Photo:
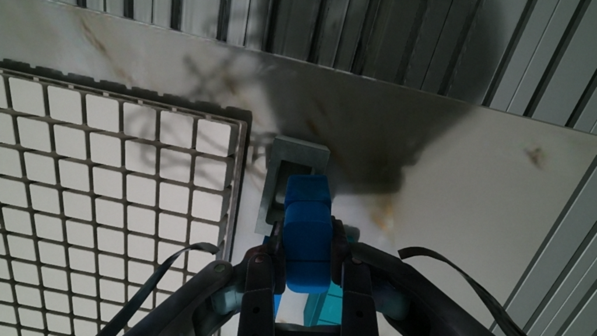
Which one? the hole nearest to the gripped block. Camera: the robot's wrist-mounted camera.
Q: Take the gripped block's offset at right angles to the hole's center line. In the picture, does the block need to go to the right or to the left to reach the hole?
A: It needs to go to the left.
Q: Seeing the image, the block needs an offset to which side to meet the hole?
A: The left
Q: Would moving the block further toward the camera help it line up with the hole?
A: Yes
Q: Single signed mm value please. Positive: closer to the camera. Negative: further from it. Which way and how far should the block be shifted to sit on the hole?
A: 4.2
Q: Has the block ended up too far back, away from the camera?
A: Yes
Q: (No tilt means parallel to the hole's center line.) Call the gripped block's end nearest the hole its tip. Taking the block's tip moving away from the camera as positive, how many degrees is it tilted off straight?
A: -9°
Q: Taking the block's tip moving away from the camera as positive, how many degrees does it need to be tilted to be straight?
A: 9°
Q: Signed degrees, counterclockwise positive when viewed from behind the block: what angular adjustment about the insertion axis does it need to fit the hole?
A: -15
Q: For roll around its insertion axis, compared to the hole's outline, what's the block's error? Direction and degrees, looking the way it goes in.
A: Counterclockwise 15°
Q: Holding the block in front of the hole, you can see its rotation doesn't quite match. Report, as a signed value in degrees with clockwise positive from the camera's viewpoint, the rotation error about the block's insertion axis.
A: -15 degrees
